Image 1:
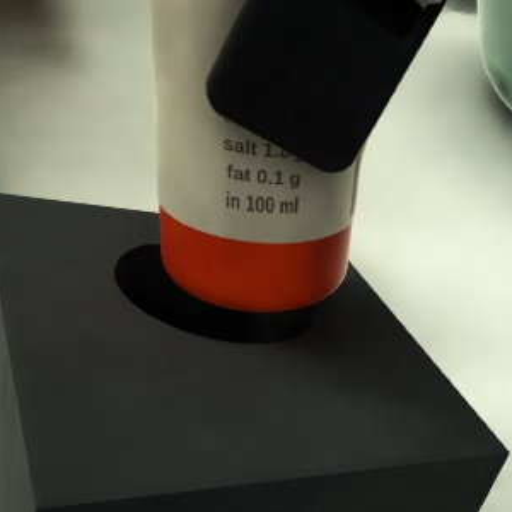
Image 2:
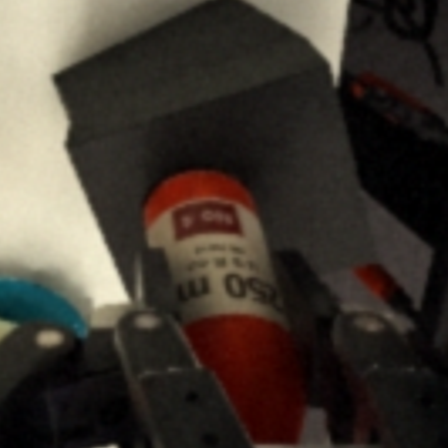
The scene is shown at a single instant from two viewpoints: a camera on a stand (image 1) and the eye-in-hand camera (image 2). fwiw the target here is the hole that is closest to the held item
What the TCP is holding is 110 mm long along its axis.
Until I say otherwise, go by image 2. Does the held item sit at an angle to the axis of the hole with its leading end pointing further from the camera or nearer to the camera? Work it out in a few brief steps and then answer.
Leading end at (196, 207)
50 mm back along its center line: (225, 348)
If it were straight, that would be at (218, 317)
The difference has a component of 34.2 px further from the camera
At about 3.39 px/mm, that's 34.2 / 3.39 = 10.1 mm
Its back end leans asin(10.1 / 50) = 12° that way, so its leading end points nearer to the camera
Final answer: nearer
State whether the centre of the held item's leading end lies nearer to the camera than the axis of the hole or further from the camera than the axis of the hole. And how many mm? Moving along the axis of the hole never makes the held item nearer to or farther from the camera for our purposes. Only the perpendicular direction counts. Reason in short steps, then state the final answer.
Image 2: leading end at (196, 207), hole at (197, 216)
Image 1: leading end at (256, 273), hole at (221, 288)
Let g be the gap along the axis, d the offset away from image 2's camera, and s the offset to the right in image 2
s ≈ 0.1 mm
In image 2 it looks -2.6 mm out along the axis: 0.52 g + 0.85 d = -2.6
In image 1 it looks 4.4 mm out along the axis: 0.88 g - 0.13 d - 0.45 s = 4.4
Solving: g = 4.2 mm, d = -5.6 mm
Final answer: nearer, 5.6 mm
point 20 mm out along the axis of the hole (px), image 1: (246, 189)
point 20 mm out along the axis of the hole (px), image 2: (204, 253)
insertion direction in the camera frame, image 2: [0.03, -0.38, 0.93]
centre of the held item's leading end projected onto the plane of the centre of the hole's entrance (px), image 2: (195, 200)
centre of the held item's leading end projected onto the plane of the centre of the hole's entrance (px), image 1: (251, 292)
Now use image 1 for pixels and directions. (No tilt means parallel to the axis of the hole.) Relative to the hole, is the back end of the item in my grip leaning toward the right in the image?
No
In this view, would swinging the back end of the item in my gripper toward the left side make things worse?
Yes
